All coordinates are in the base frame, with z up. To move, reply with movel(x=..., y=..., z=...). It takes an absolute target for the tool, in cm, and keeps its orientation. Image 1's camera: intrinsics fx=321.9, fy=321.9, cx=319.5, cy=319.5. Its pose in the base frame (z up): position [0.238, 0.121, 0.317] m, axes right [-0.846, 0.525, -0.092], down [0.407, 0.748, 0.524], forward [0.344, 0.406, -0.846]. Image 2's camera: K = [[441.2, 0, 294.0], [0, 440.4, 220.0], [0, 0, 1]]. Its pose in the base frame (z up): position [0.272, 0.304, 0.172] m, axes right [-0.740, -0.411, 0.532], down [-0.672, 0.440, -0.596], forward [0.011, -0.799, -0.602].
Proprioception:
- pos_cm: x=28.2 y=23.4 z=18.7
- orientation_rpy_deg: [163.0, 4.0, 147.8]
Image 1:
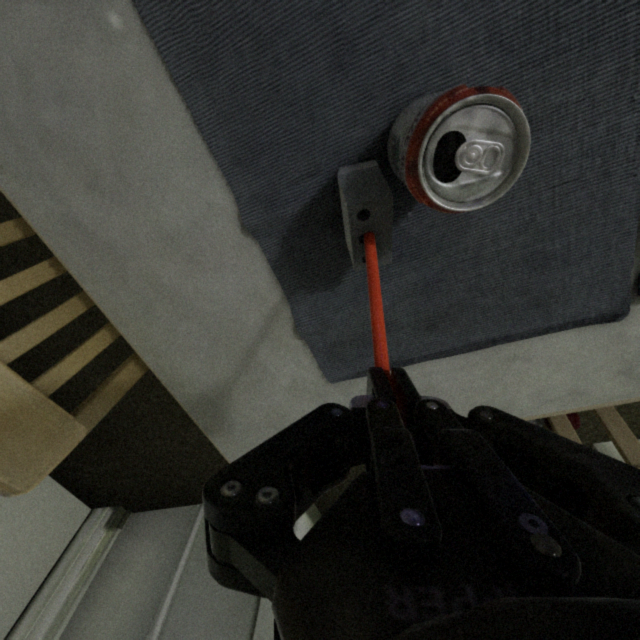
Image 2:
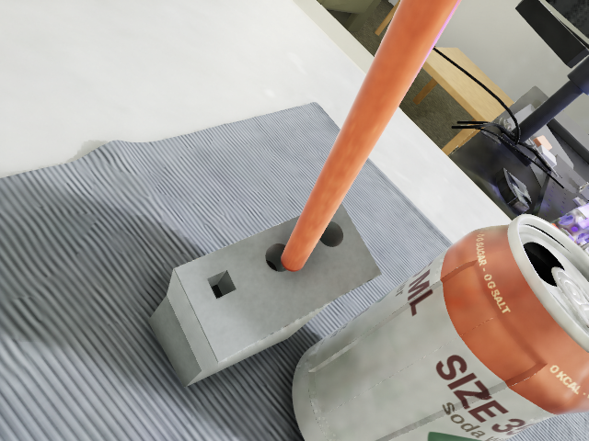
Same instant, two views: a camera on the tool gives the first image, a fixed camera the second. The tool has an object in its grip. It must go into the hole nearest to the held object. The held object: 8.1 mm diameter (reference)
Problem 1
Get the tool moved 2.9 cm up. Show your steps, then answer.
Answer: Now at x=28.2 y=23.4 z=18.7
Move by x=0.0 y=0.0 z=2.9
x: 28.2 + 0.0 = 28.2
y: 23.4 + 0.0 = 23.4
z: 18.7 + 2.9 = 21.6
=> movel(x=28.2, y=23.4, z=21.6)
